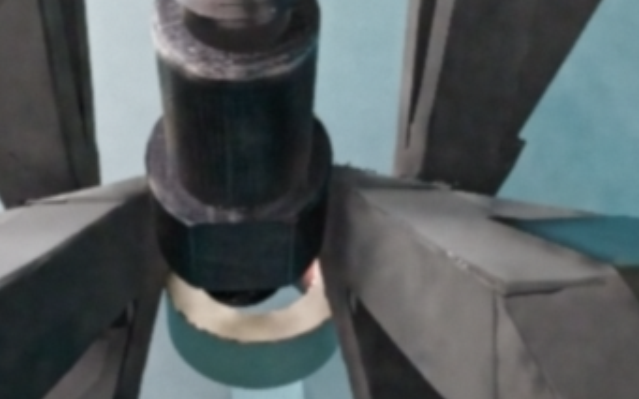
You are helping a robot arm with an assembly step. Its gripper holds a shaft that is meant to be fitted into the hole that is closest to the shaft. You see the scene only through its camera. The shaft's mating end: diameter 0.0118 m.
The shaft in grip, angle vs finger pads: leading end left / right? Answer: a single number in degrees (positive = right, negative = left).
0

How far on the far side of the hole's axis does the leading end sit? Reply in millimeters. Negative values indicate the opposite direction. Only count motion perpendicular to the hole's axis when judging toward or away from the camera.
-4.2

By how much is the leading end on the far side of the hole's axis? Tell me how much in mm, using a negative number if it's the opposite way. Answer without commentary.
-4.2

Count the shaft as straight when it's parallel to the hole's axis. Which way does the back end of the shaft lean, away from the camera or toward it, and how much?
Toward the camera, 14 degrees.

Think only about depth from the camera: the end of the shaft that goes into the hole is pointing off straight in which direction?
Away from the camera
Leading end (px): (239, 270)
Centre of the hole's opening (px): (257, 268)
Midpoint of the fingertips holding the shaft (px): (240, 206)
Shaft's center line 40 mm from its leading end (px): (235, 71)
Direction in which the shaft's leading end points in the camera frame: [-0.02, 0.53, 0.85]
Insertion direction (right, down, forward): [-0.03, 0.71, 0.70]
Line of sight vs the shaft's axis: 28°
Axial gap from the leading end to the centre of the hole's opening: 4.3 mm
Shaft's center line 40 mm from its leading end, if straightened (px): (239, 6)
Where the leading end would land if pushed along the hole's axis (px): (239, 292)
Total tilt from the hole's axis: 14°
